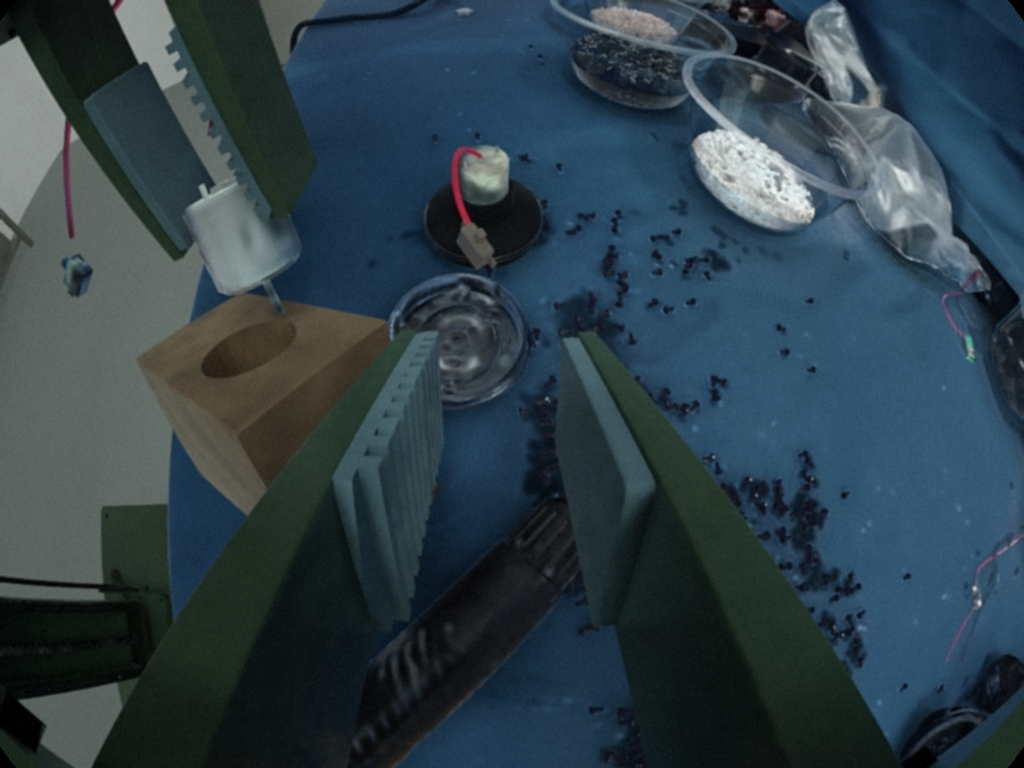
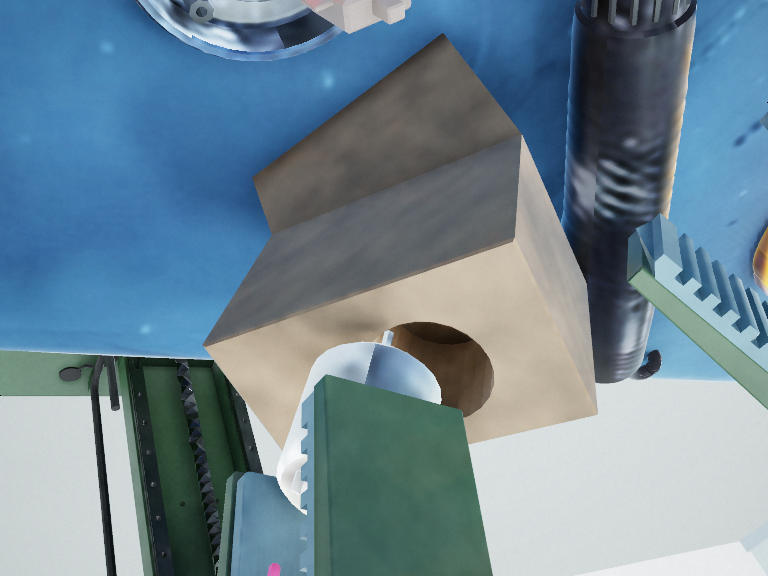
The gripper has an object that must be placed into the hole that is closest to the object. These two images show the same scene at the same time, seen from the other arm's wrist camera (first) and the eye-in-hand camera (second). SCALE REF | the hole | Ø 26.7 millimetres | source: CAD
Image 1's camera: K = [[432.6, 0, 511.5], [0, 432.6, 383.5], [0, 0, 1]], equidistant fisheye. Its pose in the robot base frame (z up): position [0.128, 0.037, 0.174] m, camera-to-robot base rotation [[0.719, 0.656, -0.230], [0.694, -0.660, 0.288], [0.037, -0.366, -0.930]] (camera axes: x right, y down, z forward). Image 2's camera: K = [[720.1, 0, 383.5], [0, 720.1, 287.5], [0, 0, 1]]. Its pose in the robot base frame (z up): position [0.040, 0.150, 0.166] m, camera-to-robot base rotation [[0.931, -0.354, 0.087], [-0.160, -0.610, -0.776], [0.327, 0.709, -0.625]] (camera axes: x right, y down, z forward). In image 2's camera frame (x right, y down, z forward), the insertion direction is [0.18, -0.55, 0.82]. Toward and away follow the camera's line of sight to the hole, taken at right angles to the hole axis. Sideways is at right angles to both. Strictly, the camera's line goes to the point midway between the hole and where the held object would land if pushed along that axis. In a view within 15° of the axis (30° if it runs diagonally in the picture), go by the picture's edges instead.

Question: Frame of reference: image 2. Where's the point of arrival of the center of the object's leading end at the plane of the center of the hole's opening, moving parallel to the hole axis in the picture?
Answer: [390, 327]

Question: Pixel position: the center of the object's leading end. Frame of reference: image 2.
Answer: [389, 333]

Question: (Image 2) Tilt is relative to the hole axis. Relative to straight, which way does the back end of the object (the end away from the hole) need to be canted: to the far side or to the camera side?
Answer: Camera side

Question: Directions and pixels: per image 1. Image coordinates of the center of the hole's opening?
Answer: [247, 346]

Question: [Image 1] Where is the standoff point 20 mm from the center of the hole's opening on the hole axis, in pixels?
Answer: [221, 272]

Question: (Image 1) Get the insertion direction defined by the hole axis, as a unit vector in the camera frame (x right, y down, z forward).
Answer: [0.05, 0.81, 0.59]

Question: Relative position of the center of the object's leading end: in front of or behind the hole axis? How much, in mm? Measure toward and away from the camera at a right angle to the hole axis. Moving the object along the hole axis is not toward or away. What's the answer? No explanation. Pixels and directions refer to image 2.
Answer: 9.5 mm in front

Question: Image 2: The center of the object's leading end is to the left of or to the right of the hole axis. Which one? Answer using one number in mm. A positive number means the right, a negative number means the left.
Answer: -9.5

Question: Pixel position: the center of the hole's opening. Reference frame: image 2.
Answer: [428, 374]

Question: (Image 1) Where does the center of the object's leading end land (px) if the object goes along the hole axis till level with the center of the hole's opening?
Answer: [283, 320]

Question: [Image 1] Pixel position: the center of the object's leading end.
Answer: [281, 313]

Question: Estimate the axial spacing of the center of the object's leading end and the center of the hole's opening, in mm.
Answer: 2.1

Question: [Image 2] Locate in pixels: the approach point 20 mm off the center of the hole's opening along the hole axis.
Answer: [413, 446]

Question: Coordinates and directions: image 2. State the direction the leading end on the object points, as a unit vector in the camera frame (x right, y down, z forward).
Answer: [0.18, -0.66, 0.73]

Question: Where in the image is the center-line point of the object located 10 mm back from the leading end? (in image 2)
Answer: [379, 372]

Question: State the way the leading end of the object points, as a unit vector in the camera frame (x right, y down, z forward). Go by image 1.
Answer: [0.17, 0.75, 0.64]
